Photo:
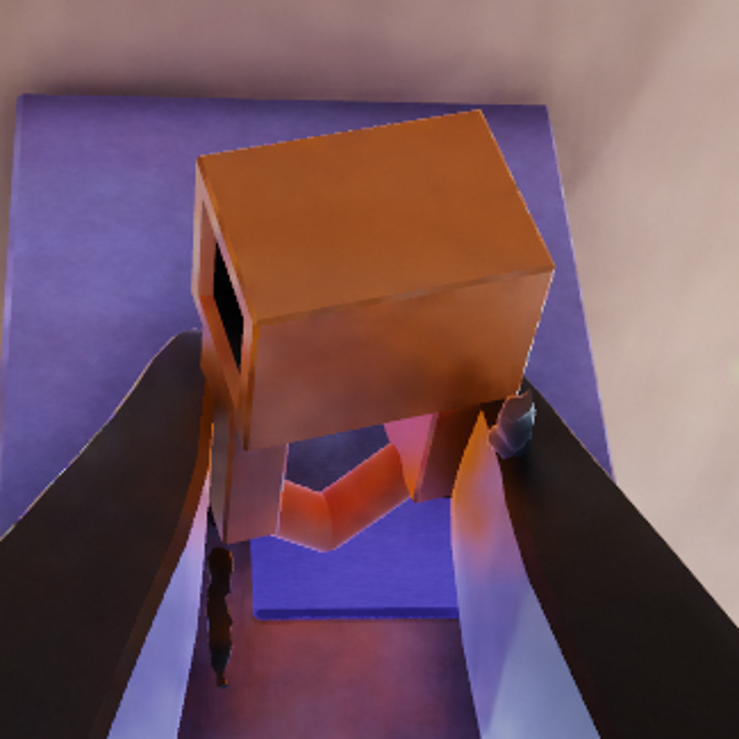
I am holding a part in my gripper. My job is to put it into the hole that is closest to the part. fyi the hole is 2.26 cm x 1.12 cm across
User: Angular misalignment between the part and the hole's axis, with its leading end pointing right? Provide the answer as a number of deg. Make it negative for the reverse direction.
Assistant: 0
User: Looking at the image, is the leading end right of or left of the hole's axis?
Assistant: Left
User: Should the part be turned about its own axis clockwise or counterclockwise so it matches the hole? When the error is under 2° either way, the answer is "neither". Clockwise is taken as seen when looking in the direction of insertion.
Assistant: Clockwise
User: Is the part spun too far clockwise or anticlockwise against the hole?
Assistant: anticlockwise
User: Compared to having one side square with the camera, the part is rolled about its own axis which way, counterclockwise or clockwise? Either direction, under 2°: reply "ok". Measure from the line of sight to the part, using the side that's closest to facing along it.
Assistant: Counterclockwise
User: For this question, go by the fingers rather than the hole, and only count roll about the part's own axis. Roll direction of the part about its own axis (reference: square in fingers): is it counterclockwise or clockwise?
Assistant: Counterclockwise
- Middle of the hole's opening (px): (389, 557)
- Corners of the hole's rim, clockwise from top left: (249, 498), (517, 498), (534, 617), (253, 619)
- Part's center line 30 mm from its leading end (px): (358, 306)
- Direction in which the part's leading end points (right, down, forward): [-0.08, 0.58, 0.81]
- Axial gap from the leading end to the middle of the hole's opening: 2 mm
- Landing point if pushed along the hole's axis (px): (319, 548)
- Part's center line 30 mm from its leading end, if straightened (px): (361, 307)
